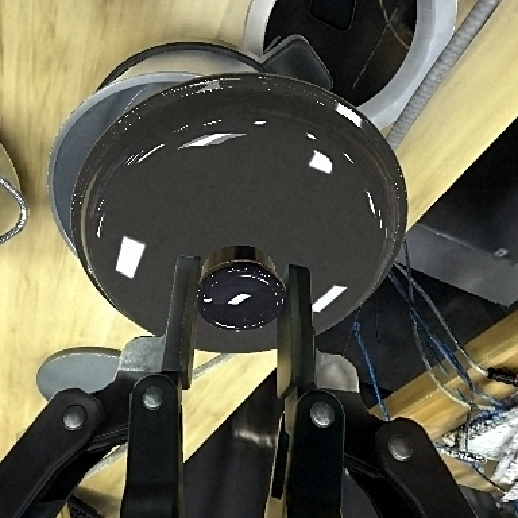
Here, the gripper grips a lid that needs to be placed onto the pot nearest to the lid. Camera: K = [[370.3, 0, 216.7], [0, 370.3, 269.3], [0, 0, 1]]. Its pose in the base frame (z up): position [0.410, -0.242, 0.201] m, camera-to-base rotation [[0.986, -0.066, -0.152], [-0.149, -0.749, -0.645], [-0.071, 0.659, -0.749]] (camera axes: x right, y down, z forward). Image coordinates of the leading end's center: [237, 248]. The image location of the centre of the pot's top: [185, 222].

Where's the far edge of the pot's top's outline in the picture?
[177, 313]
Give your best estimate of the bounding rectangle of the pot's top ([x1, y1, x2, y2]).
[47, 72, 326, 314]
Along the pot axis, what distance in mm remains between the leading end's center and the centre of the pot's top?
27.6 mm
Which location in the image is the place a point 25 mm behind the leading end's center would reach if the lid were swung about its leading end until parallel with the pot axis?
[234, 295]
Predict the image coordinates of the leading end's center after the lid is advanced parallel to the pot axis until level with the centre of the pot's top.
[239, 209]
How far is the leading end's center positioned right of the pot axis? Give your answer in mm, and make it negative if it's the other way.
22.6
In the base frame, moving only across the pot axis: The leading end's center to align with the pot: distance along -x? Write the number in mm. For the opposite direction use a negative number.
24.8
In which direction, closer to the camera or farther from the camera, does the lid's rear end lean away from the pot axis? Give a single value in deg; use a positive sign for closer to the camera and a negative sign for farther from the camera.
0
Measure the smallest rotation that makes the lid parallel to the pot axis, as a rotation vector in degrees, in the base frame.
[-1, -4, 0]
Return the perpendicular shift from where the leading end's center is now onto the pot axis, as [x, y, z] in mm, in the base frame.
[-24.8, -4.1, 0.0]
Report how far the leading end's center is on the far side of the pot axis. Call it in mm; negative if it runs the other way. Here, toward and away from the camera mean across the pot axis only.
-10.9
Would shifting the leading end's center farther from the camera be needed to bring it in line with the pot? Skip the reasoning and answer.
yes
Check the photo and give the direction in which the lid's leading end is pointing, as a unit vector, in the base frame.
[-0.06, 0.01, -1.00]
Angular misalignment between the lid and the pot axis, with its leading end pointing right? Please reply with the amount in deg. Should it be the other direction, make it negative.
-4
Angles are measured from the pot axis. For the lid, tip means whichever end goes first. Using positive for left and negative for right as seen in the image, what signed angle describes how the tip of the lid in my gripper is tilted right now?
4°
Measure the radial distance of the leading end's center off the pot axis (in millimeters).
25.1 mm
